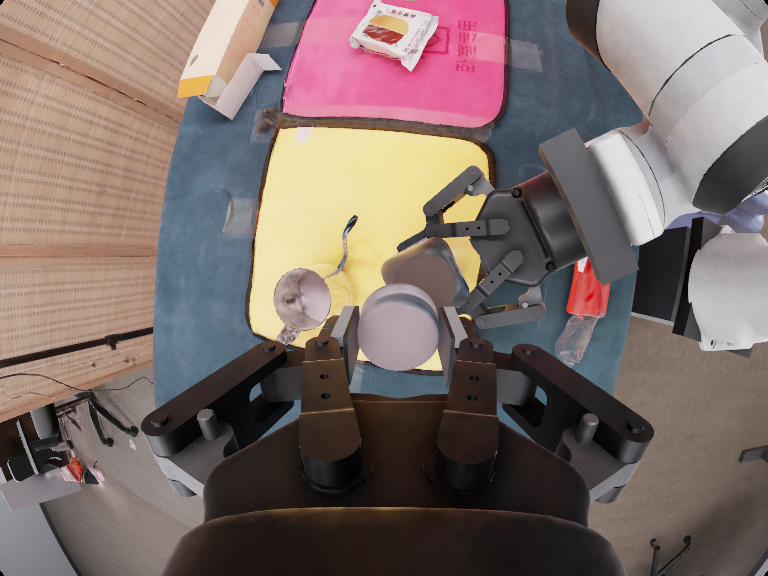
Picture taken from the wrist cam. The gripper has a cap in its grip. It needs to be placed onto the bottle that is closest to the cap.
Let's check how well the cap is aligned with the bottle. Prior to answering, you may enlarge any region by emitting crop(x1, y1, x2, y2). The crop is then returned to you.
crop(300, 200, 510, 410)
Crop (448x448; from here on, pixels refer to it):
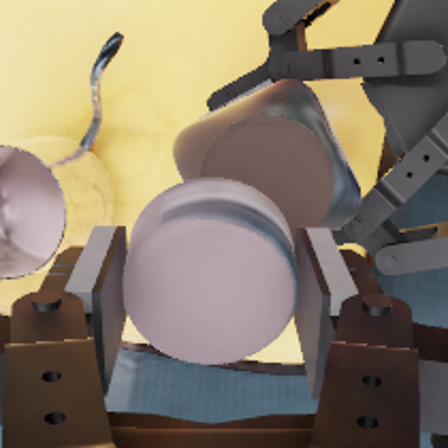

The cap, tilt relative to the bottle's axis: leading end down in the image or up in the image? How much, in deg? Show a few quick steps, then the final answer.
Leading end at [211, 252]
20 mm back along its center line: [210, 296]
If it were straight, that would be at [202, 266]
The difference has a component of 31.9 px down in the image
At about 4.59 px/mm, that's 31.9 / 4.59 = 6.9 mm
Its back end leans asin(6.9 / 20) = 20° that way, so its leading end points up in the image
Final answer: Up, 20 deg

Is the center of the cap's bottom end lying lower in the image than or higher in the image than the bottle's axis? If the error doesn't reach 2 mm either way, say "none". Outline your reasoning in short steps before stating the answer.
Leading end at [211, 252], bottle at [266, 185]
Gap along the axis ≈ 7.8 mm
Pushed straight on, it lands at [213, 247]
Its miss has a component of 62.8 px down in the image
Scale that way ≈ 4.0 px/mm
Offset = 62.8 / 4.0 = 15.7 mm
Final answer: Lower

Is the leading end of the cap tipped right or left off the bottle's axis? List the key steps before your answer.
Leading end at [211, 252]
20 mm back along its center line: [210, 296]
If it were straight, that would be at [202, 266]
The difference has a component of 7.8 px right
At about 4.67 px/mm, that's 7.8 / 4.67 = 1.7 mm
Its back end leans asin(1.7 / 20) = 5° that way, so its leading end points left
Final answer: Left
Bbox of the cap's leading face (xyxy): [129, 176, 292, 319]
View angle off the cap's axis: 29 deg
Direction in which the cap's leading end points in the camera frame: [0.05, -0.40, 0.91]
